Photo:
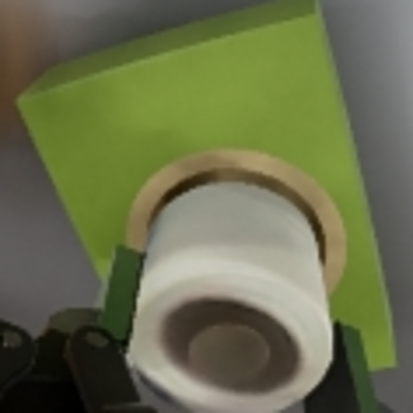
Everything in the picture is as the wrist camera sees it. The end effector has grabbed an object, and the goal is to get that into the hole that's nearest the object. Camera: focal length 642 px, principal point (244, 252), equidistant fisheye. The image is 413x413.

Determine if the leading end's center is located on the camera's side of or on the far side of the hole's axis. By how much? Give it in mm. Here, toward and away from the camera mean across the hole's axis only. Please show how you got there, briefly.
Leading end at (230, 257), hole at (235, 249)
Gap along the axis ≈ 6.2 mm
Pushed straight in, it lands at (232, 246)
Its miss has a component of 2.2 px towards the camera
Scale that way ≈ 2.39 px/mm
Offset = 2.2 / 2.39 = 0.9 mm
Answer: 0.9 mm to the camera's side

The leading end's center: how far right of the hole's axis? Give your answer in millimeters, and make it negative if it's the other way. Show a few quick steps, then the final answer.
Leading end at (230, 257), hole at (235, 249)
Gap along the axis ≈ 6.2 mm
Pushed straight in, it lands at (232, 246)
Its miss has a component of 2.7 px left
Scale that way ≈ 2.92 px/mm
Offset = 2.7 / 2.92 = 0.9 mm
Answer: -0.9

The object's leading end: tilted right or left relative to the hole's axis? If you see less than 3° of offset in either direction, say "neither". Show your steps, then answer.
Leading end at (230, 257)
30 mm back along its center line: (229, 315)
If it were straight, that would be at (218, 315)
The difference has a component of 10.7 px right
At about 3.37 px/mm, that's 10.7 / 3.37 = 3.2 mm
Its tail end leans asin(3.2 / 30) = 6° that way, so its leading end points left
Answer: Left
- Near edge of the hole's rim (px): (251, 170)
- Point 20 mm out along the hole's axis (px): (227, 285)
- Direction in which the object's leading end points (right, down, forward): [-0.01, -0.57, 0.82]
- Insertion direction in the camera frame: [0.10, -0.57, 0.81]
